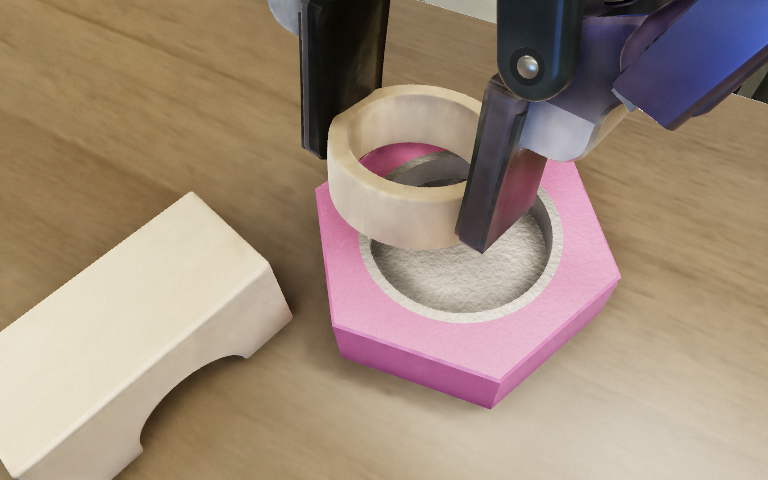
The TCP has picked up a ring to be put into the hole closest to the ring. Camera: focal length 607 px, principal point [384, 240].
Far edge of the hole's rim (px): [460, 157]

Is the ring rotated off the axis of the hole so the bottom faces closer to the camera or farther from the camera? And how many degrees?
12° closer
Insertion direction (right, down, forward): [0.05, 0.52, 0.85]
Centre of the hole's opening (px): [459, 229]
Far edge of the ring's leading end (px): [418, 133]
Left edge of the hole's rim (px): [368, 225]

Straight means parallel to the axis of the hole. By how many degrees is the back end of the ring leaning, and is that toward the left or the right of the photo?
5°, toward the right.

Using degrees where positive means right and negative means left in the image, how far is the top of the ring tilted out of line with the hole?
5°
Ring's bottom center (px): [415, 186]
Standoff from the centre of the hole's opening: 5 mm
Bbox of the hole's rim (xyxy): [368, 157, 552, 312]
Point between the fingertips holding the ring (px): [412, 180]
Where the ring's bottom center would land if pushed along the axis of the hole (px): [415, 198]
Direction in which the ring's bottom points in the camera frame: [-0.05, 0.67, 0.74]

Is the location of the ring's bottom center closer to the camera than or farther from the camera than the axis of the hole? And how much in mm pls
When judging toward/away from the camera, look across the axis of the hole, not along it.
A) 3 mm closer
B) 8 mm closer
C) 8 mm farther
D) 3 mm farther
C
